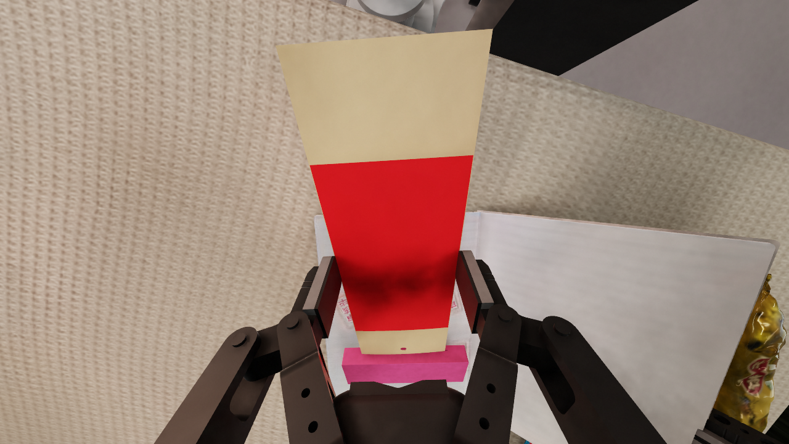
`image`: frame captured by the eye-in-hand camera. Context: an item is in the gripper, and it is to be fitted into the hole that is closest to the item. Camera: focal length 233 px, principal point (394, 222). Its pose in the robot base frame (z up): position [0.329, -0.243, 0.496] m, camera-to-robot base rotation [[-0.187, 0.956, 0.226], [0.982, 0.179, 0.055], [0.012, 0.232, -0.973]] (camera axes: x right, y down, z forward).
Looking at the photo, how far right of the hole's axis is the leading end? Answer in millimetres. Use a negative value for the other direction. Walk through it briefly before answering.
Leading end at (403, 353), hole at (406, 352)
Gap along the axis ≈ 2.7 mm
Pushed straight in, it lands at (403, 354)
Its miss has a component of 2.9 px left
Scale that way ≈ 1.18 px/mm
Offset = 2.9 / 1.18 = 2.5 mm
So: -2.5

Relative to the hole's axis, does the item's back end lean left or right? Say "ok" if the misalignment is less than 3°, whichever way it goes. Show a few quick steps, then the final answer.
Leading end at (403, 353)
50 mm back along its center line: (401, 318)
If it were straight, that would be at (402, 317)
The difference has a component of 1.2 px left
At about 1.4 px/mm, that's 1.2 / 1.4 = 0.9 mm
Its back end leans asin(0.9 / 50) = 1° that way, so its leading end points right
So: ok

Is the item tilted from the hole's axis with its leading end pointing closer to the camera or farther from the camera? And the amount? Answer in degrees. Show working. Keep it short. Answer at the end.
If it were straight, the item would be seen about 26° from end-on
It's seen about 25° from end-on
Its back end leans 26 - 25 = 1° closer to the camera, so its leading end points farther from the camera
So: Farther, 1°

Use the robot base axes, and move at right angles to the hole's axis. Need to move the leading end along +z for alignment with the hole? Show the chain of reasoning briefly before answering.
Move right ≈ 2.5 mm, along [-0.21, 0.98, 0.04]
Move farther from the camera ≈ 2.0 mm, along [-0.36, -0.04, -0.93]
z: 2.5 × 0.04 + 2.0 × -0.93 = -1.8 mm
So: No

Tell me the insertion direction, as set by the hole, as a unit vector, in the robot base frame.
[0.91, 0.21, -0.36]

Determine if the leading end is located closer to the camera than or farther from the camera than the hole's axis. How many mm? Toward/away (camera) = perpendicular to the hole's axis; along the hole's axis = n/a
Closer, 2.0 mm

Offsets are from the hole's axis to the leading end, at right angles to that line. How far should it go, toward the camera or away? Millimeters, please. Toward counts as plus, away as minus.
-2.0 mm

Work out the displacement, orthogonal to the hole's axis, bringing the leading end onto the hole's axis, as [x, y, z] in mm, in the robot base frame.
[-1.2, 2.3, -1.8]

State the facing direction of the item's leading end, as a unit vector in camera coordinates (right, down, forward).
[0.05, 0.81, 0.58]

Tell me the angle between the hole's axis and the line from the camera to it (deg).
26°
